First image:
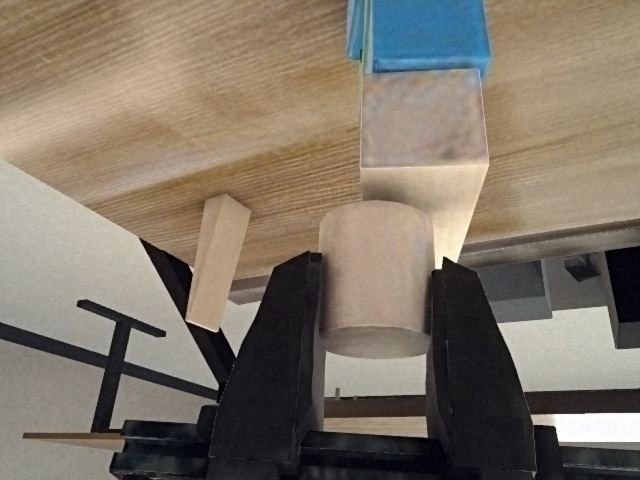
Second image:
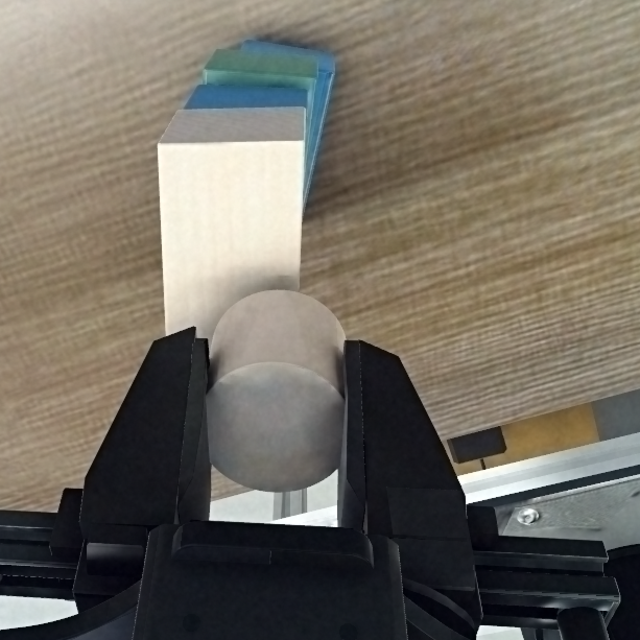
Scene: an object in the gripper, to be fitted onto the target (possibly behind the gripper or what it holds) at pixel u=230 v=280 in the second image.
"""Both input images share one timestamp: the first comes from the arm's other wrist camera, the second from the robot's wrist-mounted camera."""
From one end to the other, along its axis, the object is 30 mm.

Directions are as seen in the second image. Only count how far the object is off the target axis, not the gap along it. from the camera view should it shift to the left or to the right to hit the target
to the left
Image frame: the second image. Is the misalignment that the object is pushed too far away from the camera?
Yes
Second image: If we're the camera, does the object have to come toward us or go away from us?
toward us
